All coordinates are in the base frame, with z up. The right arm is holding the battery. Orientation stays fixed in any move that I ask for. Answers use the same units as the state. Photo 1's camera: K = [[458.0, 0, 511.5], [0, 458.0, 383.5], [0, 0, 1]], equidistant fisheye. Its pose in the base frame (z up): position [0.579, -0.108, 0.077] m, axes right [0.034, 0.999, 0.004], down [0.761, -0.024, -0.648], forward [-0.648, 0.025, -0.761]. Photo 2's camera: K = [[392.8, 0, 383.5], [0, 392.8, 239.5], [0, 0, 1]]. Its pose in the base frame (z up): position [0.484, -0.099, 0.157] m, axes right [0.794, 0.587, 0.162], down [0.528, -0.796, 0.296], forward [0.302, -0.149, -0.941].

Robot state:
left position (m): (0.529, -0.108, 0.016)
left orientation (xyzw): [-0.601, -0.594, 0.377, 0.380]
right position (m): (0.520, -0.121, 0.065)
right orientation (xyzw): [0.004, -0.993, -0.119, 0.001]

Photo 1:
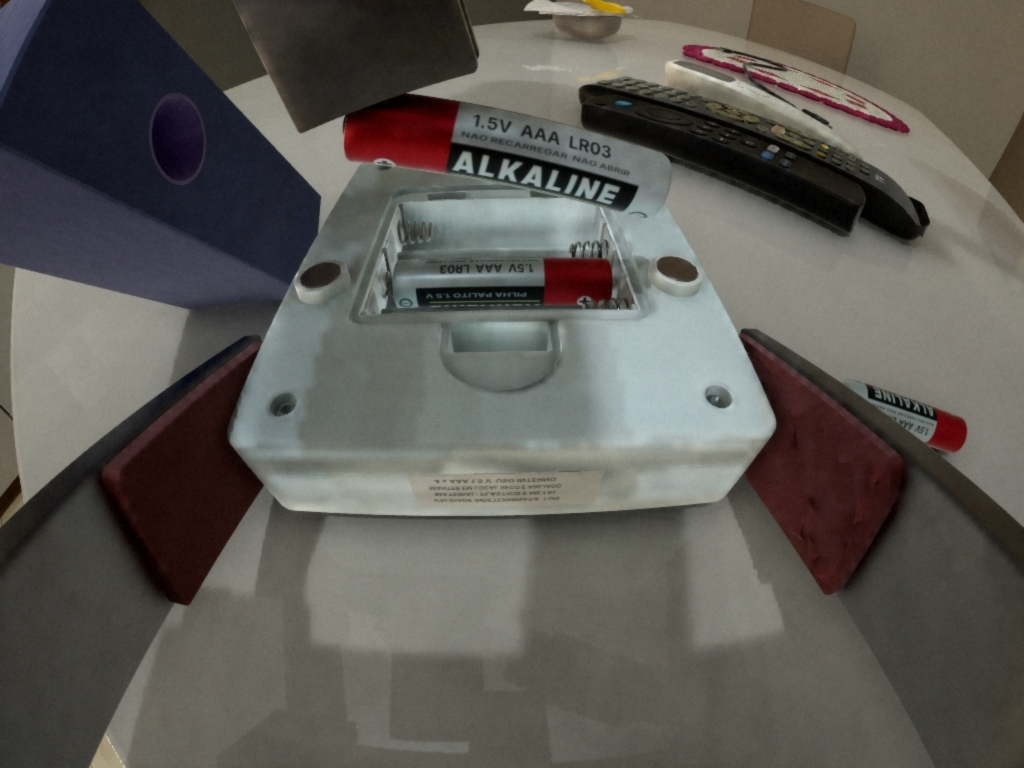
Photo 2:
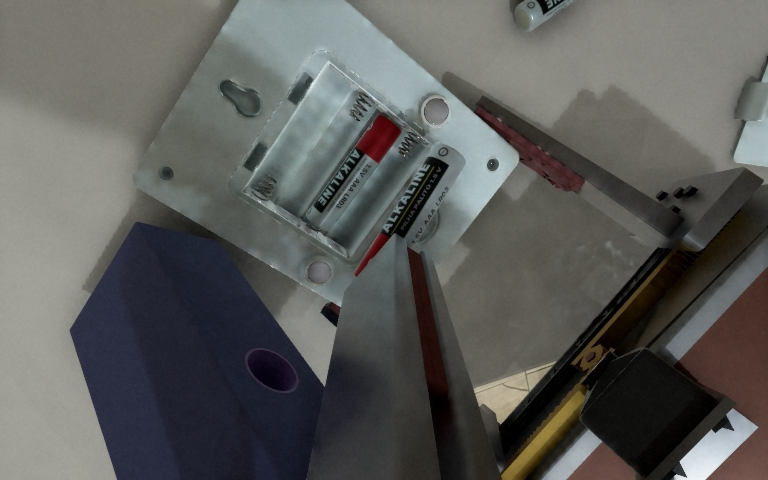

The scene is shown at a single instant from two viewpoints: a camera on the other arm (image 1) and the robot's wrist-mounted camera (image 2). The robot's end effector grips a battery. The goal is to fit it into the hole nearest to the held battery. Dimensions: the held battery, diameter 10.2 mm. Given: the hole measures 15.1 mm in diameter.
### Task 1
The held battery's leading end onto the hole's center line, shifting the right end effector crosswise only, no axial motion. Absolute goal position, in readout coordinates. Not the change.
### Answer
(0.512, -0.121, 0.067)
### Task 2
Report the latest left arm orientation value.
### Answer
[-0.601, -0.594, 0.377, 0.380]
